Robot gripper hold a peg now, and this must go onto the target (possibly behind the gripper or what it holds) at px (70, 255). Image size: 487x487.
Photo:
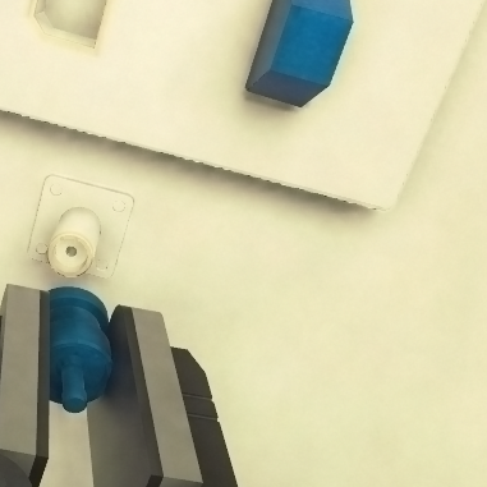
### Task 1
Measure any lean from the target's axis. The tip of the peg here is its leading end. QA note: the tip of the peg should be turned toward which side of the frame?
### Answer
Right
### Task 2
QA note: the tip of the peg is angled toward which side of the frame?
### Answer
Left
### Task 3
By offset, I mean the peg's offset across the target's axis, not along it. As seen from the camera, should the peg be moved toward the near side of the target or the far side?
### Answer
near
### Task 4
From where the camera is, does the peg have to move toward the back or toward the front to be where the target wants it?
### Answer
front
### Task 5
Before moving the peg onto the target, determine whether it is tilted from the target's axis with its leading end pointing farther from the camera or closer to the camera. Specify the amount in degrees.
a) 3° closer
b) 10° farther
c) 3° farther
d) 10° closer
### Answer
d
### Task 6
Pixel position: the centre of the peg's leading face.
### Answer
(67,317)
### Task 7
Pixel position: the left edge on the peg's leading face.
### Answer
(26,311)
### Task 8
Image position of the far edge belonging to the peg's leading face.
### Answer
(57,348)
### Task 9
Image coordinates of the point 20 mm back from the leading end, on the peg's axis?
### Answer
(72,397)
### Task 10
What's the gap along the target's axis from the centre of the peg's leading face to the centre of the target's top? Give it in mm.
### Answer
4.4 mm
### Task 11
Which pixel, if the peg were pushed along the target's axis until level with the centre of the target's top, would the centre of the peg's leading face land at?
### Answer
(69,306)
